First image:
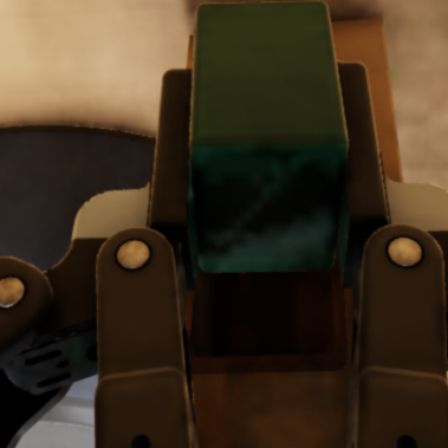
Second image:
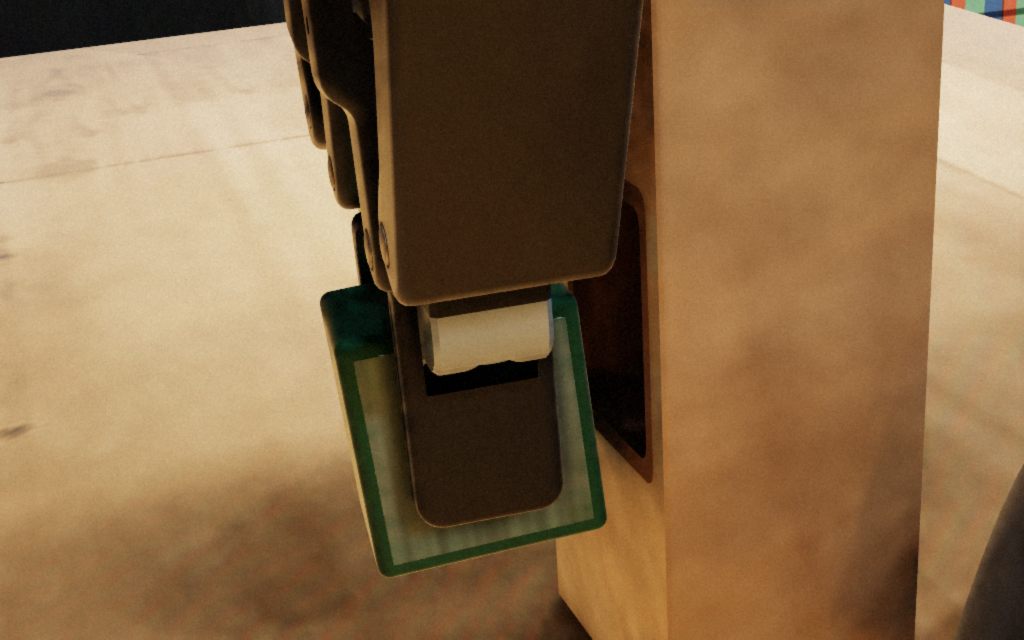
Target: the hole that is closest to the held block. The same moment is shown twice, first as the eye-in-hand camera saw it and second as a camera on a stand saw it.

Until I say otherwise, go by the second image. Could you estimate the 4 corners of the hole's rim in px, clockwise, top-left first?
(566, 161), (638, 210), (646, 463), (578, 393)

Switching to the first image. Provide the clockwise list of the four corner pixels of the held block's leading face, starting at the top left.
(203, 129), (317, 127), (334, 274), (199, 276)

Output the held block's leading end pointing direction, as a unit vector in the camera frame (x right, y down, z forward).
[0.03, 0.72, 0.70]

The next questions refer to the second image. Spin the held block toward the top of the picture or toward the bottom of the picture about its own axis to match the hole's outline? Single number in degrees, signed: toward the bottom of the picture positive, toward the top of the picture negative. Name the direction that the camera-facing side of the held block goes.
3

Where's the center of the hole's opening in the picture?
(606, 309)

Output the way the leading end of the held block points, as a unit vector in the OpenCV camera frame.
[0.97, -0.21, 0.14]

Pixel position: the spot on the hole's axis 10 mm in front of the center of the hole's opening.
(545, 321)

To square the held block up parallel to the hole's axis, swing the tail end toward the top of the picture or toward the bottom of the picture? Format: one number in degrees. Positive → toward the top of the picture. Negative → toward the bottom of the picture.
1

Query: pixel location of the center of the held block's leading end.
(574, 384)

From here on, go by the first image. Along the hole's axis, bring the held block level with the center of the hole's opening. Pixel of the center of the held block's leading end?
(266, 211)

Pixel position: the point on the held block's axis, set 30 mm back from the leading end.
(264, 89)

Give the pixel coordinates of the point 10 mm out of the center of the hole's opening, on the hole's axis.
(255, 233)

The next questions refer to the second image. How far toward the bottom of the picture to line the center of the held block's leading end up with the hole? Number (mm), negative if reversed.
-10

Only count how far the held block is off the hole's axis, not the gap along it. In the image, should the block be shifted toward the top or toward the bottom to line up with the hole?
Toward the top

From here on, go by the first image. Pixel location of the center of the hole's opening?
(262, 260)

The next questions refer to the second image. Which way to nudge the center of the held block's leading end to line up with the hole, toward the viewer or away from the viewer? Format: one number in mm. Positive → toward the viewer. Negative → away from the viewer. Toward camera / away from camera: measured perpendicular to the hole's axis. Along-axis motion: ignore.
6

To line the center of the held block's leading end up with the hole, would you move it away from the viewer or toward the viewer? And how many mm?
Toward, 6 mm

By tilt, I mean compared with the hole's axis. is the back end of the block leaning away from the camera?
yes

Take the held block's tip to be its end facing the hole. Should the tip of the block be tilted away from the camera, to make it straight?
Yes

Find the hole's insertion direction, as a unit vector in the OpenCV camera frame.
[0.94, -0.18, 0.29]

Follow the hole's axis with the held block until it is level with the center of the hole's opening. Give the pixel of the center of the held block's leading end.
(606, 377)

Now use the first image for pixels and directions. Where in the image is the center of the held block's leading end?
(263, 195)

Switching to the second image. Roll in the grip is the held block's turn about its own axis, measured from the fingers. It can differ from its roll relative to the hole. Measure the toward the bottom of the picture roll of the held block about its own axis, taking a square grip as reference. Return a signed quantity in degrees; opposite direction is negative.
-1

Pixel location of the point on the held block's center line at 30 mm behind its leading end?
(386, 426)
